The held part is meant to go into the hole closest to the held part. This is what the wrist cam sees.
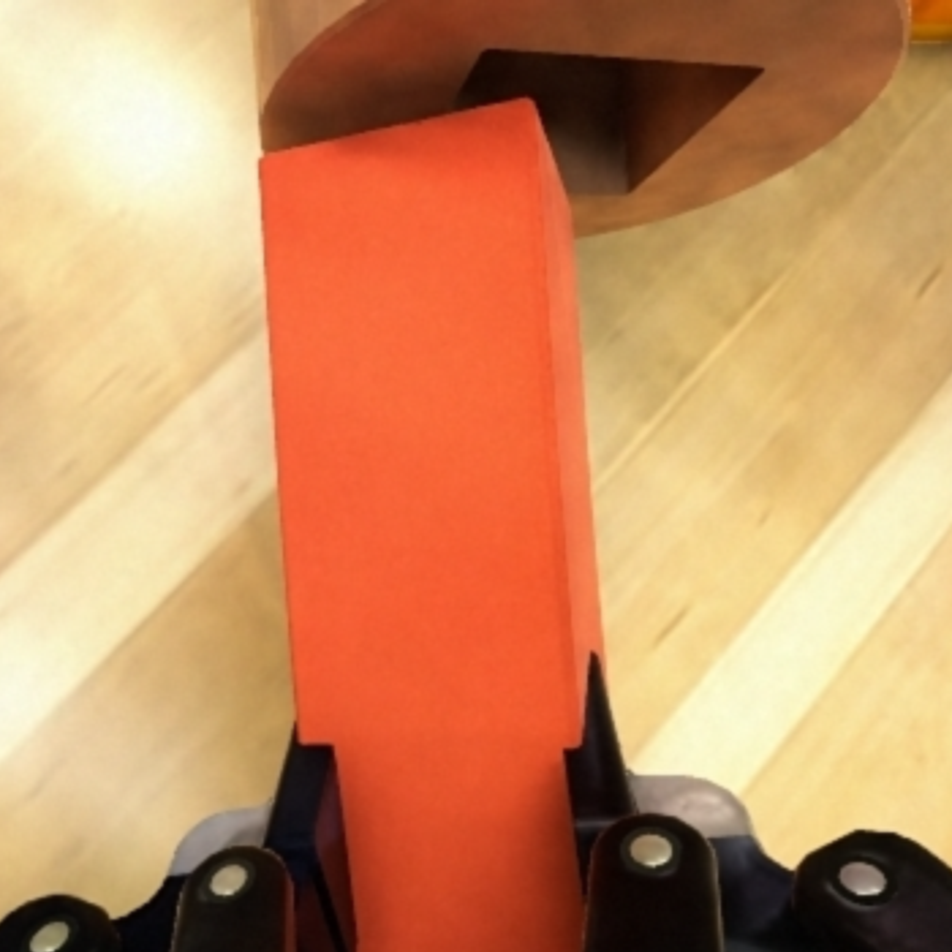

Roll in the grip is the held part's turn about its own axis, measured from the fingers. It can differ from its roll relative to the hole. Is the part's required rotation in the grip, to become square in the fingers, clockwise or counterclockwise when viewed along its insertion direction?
Clockwise

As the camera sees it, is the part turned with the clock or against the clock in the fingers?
against

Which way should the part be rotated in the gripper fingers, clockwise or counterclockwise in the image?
Clockwise

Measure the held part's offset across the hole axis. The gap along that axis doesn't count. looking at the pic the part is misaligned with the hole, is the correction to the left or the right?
to the right

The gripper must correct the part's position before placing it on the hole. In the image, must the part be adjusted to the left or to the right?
To the right

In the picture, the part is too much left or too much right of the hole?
Too much left

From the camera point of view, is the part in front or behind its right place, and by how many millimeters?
In front, 4.1 mm

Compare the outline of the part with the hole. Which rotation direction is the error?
Counterclockwise

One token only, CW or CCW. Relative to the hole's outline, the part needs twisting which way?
CW
